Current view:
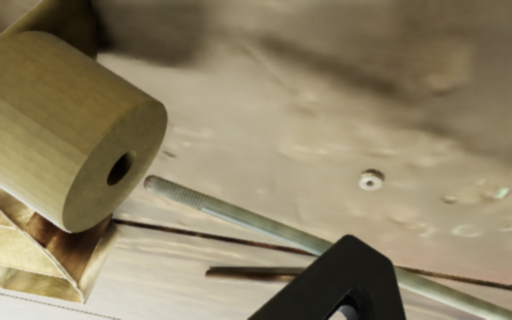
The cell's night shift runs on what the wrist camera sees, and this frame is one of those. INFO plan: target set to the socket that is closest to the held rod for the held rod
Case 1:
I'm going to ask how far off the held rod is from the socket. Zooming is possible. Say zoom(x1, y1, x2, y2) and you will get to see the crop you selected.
zoom(100, 100, 230, 230)
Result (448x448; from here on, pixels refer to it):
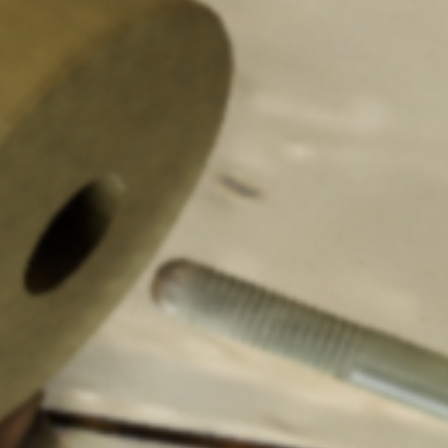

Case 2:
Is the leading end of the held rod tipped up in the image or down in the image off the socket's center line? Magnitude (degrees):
Down, 12 degrees

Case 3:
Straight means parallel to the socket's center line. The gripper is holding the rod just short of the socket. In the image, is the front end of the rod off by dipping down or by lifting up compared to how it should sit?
down

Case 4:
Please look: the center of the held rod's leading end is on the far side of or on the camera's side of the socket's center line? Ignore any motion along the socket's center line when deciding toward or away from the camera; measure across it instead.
Far side

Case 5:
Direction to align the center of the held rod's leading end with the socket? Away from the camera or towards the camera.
Towards

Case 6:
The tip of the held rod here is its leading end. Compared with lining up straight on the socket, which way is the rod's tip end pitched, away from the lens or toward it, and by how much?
Toward the lens, 8°

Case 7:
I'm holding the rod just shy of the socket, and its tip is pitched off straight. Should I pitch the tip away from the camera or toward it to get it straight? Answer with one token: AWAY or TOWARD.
AWAY

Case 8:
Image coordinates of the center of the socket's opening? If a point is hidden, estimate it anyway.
(74, 234)

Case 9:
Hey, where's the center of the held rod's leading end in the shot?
(155, 278)

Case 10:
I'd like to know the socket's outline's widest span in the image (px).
148 px

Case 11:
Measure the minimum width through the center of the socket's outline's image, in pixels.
52 px

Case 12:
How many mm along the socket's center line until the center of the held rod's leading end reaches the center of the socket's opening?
5 mm

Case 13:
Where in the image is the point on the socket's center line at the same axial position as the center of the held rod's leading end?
(137, 276)

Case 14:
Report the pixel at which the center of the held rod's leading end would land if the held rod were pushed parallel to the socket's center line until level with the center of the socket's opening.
(94, 238)
